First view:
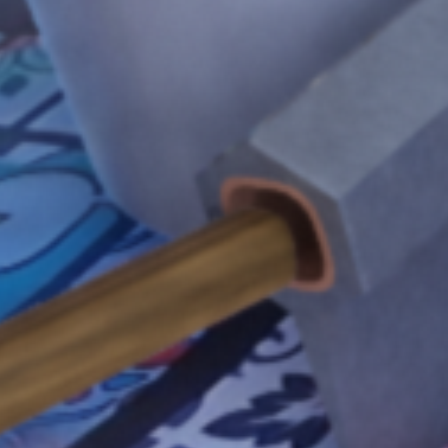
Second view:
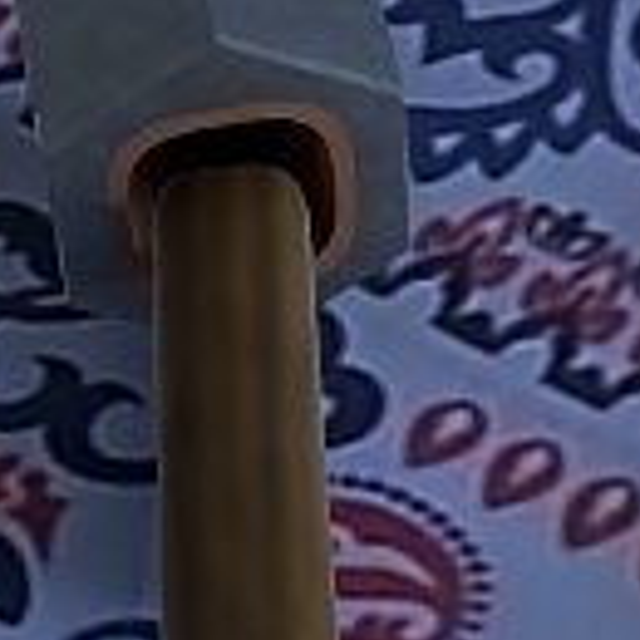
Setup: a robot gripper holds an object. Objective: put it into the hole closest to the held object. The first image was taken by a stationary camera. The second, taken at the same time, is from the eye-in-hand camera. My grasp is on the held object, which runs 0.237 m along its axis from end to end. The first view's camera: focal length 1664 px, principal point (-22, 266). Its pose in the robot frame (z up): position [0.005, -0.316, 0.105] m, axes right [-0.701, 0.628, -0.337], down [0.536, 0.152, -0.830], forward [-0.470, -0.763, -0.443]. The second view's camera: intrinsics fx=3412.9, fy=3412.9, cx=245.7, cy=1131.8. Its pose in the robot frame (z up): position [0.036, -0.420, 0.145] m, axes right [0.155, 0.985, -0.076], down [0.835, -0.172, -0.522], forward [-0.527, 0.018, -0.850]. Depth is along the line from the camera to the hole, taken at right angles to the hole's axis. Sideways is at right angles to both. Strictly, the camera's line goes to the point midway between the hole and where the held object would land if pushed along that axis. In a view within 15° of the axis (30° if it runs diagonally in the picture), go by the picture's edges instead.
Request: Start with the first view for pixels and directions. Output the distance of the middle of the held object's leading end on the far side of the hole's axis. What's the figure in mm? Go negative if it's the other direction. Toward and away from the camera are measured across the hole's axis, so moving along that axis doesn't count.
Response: +0.5

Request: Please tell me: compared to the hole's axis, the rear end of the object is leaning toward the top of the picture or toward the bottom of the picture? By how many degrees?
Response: 11° up

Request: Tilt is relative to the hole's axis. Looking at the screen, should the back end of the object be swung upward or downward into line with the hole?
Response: downward

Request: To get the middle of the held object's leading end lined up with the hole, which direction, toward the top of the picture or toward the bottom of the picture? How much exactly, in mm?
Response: 0.3 mm up
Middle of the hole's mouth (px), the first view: (276, 234)
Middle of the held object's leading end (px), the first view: (272, 242)
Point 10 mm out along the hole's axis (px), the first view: (202, 297)
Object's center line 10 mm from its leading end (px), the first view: (184, 286)
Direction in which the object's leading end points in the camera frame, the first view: [0.81, -0.37, 0.45]
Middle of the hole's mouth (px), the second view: (233, 205)
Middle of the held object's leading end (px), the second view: (231, 223)
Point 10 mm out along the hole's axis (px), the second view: (267, 361)
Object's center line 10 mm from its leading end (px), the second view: (237, 354)
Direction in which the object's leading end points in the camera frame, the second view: [-0.03, -0.75, 0.66]
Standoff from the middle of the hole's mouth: 0.6 mm
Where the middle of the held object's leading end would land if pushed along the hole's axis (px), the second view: (229, 214)
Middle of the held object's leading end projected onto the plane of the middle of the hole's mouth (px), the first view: (276, 239)
